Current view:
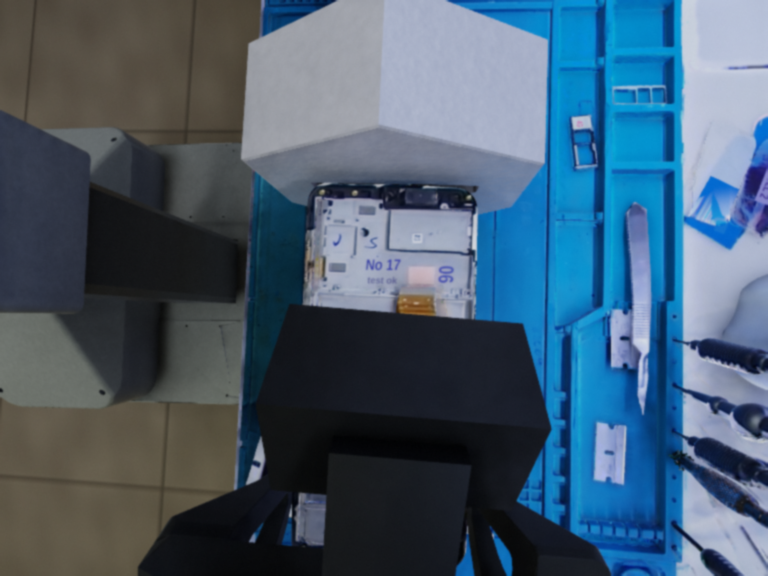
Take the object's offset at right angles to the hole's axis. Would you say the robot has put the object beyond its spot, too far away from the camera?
No
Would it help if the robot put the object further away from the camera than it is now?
Yes
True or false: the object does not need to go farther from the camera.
False
